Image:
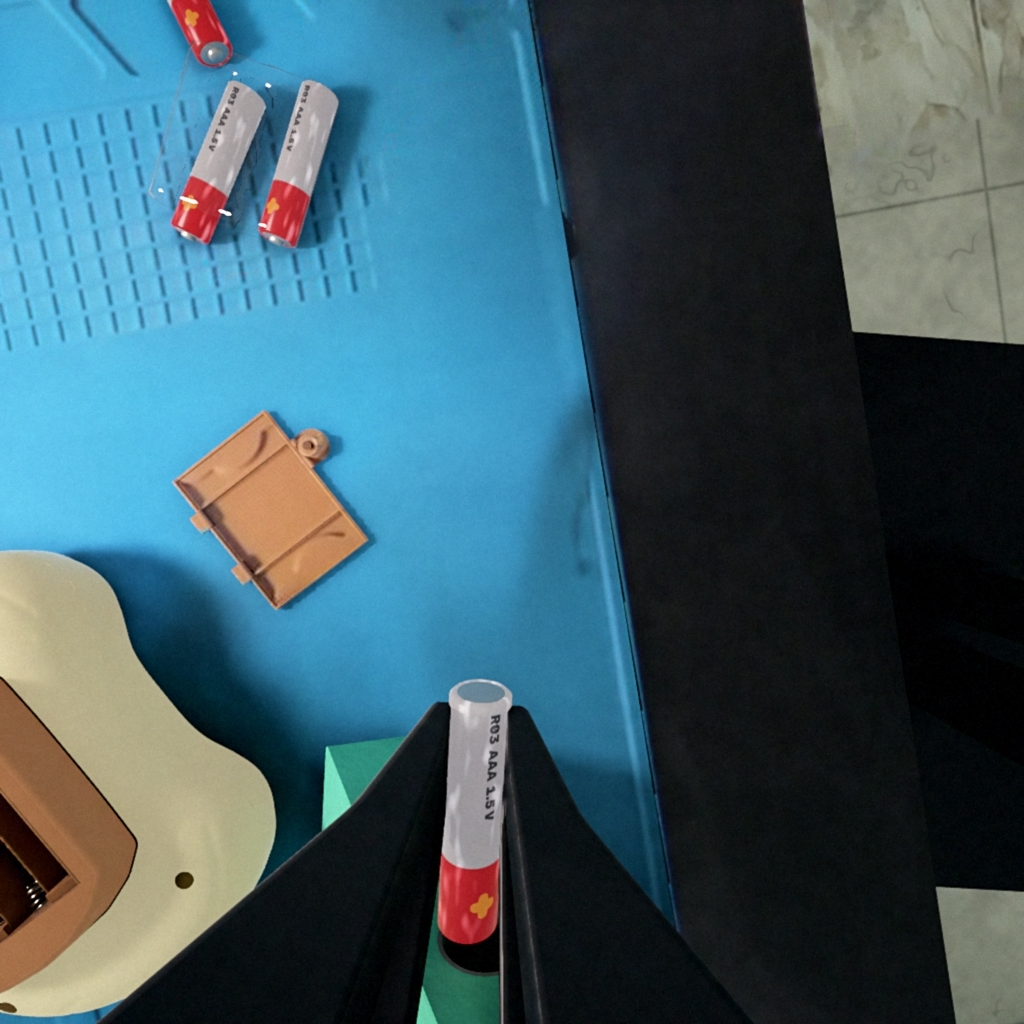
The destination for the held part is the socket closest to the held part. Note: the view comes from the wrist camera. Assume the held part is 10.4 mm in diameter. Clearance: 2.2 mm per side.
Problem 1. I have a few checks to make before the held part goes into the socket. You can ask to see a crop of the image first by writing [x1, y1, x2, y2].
[300, 700, 620, 1020]
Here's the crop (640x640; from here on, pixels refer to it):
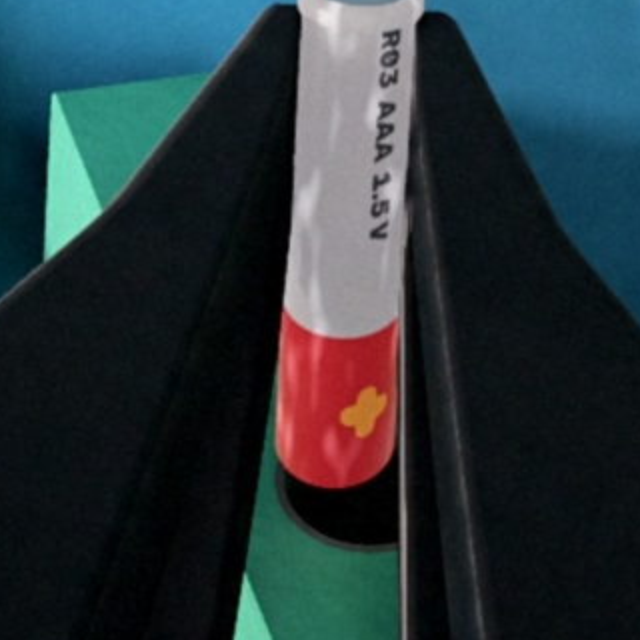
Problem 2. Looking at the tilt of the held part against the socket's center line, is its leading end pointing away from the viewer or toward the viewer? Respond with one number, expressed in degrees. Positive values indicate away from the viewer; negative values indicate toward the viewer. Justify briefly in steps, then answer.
Leading end at (333, 454)
30 mm back along its center line: (352, 138)
If it were straight, that would be at (355, 123)
The difference has a component of 14.1 px toward the viewer
At about 5.59 px/mm, that's 14.1 / 5.59 = 2.5 mm
Its rear end leans asin(2.5 / 30) = 5° that way, so its leading end points away from the viewer
So: 5
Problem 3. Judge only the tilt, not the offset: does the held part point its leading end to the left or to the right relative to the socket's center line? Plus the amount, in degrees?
0°
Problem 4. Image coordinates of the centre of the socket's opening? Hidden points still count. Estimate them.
(367, 477)
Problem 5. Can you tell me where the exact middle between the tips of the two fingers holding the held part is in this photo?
(357, 64)
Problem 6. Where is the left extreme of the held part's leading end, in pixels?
(275, 451)
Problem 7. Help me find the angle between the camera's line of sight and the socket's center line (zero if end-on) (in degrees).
52°
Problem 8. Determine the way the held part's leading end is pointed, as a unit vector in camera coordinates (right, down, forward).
[-0.06, 0.99, 0.15]
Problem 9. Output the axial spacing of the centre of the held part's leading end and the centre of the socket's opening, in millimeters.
2.1 mm
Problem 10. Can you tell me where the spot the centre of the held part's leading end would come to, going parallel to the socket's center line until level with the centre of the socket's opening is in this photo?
(332, 476)
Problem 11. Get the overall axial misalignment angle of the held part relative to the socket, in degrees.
5°
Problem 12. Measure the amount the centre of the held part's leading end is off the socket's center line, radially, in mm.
3.1 mm
